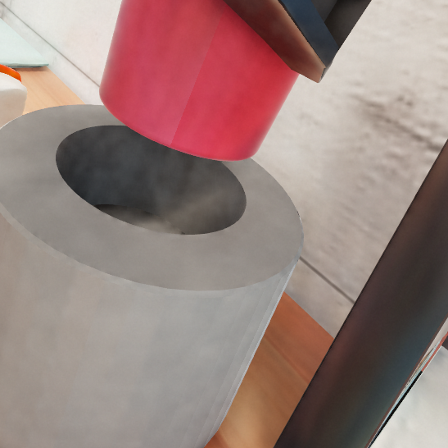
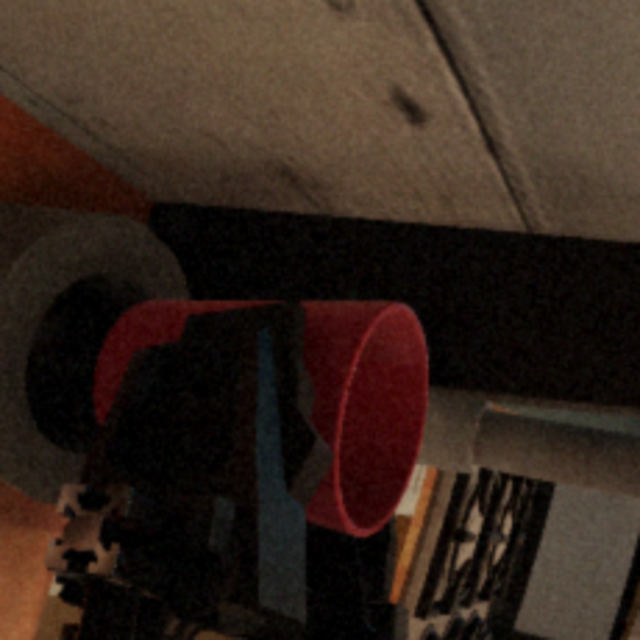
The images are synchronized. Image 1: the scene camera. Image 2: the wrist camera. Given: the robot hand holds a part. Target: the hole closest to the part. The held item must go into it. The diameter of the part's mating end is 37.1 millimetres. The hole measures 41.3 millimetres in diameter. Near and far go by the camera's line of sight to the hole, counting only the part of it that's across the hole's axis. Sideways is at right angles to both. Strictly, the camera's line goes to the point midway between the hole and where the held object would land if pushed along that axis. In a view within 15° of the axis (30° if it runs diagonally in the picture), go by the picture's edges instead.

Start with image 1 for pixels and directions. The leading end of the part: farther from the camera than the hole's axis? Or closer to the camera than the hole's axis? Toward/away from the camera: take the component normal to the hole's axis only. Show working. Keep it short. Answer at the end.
Image 1: leading end at (178, 120), hole at (155, 169)
Image 2: leading end at (147, 378), hole at (99, 364)
Let g be the gap along the axis, d the offset away from image 1's camera, and s the offset to the right in image 1
s ≈ 1.4 mm
In image 1 it looks 10.8 mm out along the axis: 0.89 g + 0.46 d = 10.8
In image 2 it looks 10.5 mm out along the axis: 0.71 g - 0.47 d + 0.52 s = 10.5
Solving: g = 12.8 mm, d = -1.4 mm
Final answer: closer
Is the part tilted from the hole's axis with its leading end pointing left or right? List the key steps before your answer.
Leading end at (178, 120)
20 mm back along its center line: (214, 27)
If it were straight, that would be at (209, 26)
The difference has a component of 5.7 px right
At about 5.22 px/mm, that's 5.7 / 5.22 = 1.1 mm
Its back end leans asin(1.1 / 20) = 3° that way, so its leading end points left
Final answer: left
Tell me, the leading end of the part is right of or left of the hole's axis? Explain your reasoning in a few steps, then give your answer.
Leading end at (178, 120), hole at (155, 169)
Gap along the axis ≈ 12.8 mm
Pushed straight in, it lands at (160, 174)
Its miss has a component of 6.8 px right
Scale that way ≈ 4.68 px/mm
Offset = 6.8 / 4.68 = 1.5 mm
Final answer: right
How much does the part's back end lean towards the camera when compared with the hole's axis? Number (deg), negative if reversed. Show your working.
If it were straight, the part would be seen about 70° from end-on
It's seen about 72° from end-on
Its back end leans 72 - 70 = 2° farther from the camera, so its leading end points closer to the camera
Final answer: -2
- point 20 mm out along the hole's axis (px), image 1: (182, 84)
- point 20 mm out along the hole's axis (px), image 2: (166, 384)
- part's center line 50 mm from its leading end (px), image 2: (364, 417)
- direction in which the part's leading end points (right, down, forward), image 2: [-0.82, -0.02, 0.58]
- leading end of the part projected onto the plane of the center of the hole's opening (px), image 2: (105, 365)
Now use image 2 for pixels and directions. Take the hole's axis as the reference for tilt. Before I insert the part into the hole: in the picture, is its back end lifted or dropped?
Lifted
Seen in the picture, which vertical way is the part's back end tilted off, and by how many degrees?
Up, 4°
